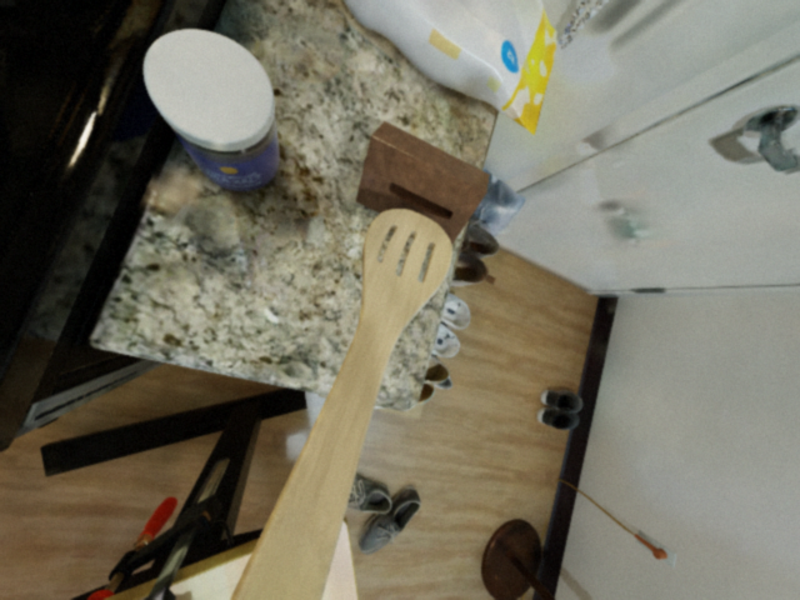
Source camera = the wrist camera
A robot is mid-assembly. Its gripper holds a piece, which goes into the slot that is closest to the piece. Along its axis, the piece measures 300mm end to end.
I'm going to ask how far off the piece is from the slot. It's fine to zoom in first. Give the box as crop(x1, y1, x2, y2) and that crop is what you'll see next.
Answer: crop(230, 130, 540, 440)
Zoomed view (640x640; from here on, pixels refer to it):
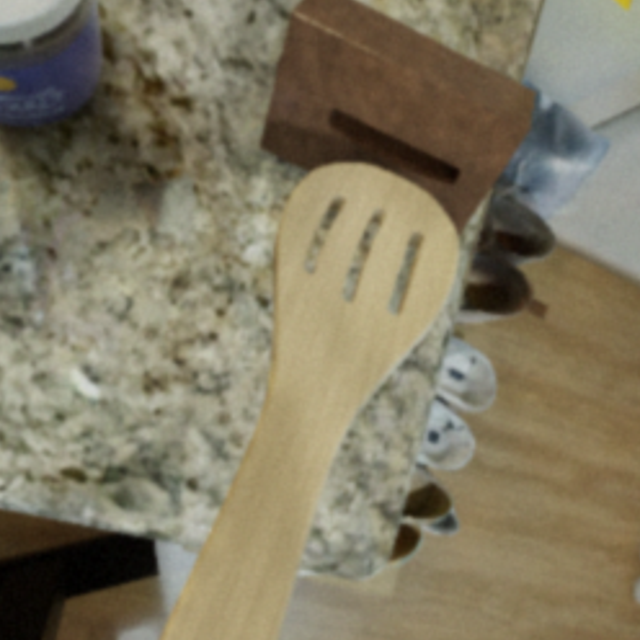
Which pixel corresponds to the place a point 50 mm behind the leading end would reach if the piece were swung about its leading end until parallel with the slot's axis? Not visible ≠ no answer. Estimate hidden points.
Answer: (360, 268)
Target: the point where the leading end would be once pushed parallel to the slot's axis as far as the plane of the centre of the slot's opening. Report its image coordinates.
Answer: (408, 149)
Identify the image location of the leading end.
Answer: (395, 181)
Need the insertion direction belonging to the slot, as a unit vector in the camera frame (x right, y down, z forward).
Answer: [0.27, -0.73, 0.63]
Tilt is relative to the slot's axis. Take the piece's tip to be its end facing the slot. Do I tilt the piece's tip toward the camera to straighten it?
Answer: Yes.
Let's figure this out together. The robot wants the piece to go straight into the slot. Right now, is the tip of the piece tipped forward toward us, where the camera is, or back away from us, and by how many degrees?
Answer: Back away from us, 4 degrees.
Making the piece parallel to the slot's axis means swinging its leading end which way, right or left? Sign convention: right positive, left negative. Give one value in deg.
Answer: 1
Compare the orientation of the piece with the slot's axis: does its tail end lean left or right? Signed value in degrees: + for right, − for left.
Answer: 1
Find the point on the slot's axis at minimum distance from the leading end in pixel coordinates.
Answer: (379, 181)
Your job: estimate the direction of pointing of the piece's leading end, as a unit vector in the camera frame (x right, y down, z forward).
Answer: [0.24, -0.69, 0.68]
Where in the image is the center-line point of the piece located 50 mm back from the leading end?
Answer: (366, 260)
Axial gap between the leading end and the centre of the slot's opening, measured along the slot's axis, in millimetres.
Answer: 23 mm
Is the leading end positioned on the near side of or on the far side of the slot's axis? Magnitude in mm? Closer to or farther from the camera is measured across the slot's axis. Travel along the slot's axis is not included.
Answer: Near side, 3 mm
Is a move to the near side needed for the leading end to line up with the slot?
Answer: No
